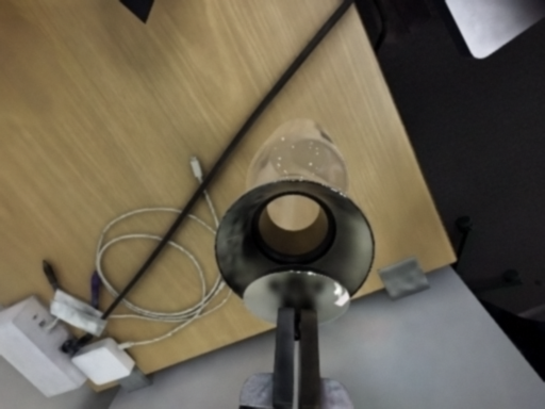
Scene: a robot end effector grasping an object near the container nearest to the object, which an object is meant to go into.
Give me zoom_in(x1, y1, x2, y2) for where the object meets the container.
zoom_in(90, 79, 420, 409)
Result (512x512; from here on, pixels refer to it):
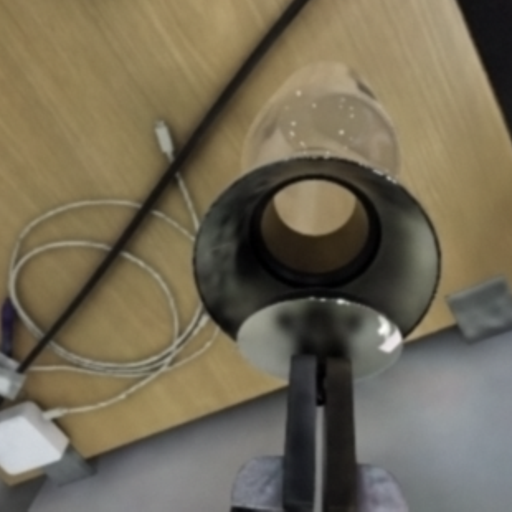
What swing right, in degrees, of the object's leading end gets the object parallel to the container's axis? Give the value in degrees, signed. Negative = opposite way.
1
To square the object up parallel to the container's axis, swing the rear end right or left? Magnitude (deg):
1° left
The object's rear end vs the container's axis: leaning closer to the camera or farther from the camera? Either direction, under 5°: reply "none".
Farther
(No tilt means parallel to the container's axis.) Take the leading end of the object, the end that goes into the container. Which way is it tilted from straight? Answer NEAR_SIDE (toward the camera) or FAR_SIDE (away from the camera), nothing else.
NEAR_SIDE
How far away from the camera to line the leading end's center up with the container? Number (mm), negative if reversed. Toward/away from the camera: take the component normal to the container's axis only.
-13.4
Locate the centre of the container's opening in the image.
(315, 273)
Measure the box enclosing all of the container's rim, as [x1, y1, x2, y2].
[199, 160, 436, 364]
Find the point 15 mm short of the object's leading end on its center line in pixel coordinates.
(318, 371)
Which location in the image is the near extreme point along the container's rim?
(317, 160)
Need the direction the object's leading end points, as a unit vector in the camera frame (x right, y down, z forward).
[0.05, -0.67, 0.74]
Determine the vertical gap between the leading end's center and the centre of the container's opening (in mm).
10.3
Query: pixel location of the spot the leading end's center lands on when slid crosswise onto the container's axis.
(315, 291)
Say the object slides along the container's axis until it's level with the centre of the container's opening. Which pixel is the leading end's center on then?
(318, 306)
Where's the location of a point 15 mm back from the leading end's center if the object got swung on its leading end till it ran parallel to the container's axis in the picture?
(318, 360)
